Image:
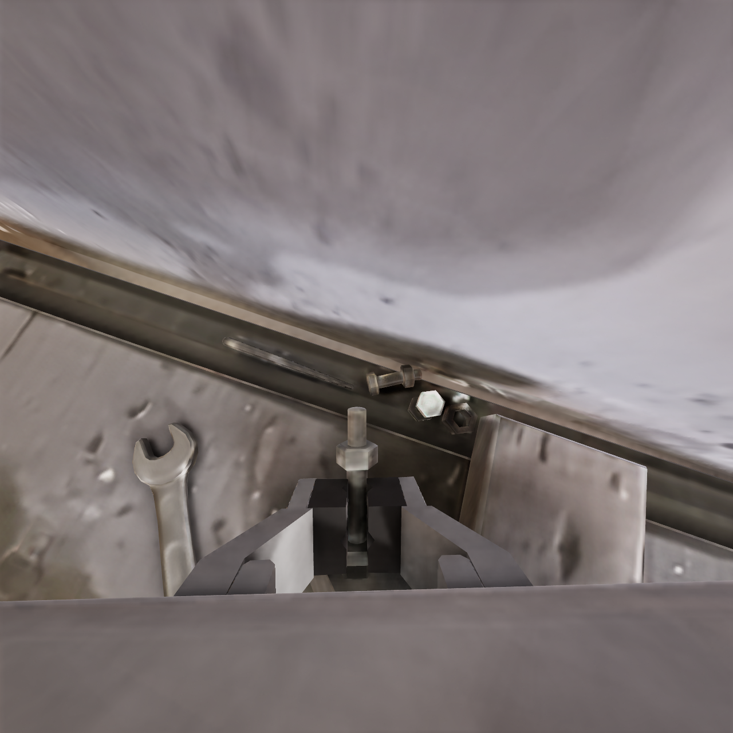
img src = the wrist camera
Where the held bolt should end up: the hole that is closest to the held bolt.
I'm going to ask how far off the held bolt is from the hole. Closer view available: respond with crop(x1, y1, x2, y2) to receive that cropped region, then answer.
crop(260, 390, 490, 620)
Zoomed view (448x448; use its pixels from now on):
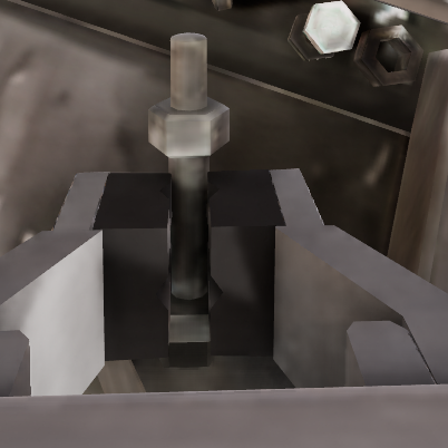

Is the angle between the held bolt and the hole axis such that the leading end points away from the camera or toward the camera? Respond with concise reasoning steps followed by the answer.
If it were straight, the held bolt would be seen about 42° from end-on
It's seen about 54° from end-on
Its tail end leans 54 - 42 = 12° away from the camera, so its leading end points toward the camera
So: Toward

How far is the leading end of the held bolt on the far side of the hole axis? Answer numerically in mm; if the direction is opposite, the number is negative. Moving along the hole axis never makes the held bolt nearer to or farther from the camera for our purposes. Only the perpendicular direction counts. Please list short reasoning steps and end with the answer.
Leading end at (189, 319), hole at (187, 331)
Gap along the axis ≈ 2.6 mm
Pushed straight in, it lands at (189, 333)
Its miss has a component of 1.4 px toward the camera
Scale that way ≈ 5.86 px/mm
Offset = 1.4 / 5.86 = 0.2 mm
So: -0.2
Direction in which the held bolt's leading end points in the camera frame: [0.00, 1.00, 0.03]
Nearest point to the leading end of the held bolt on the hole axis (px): (187, 318)
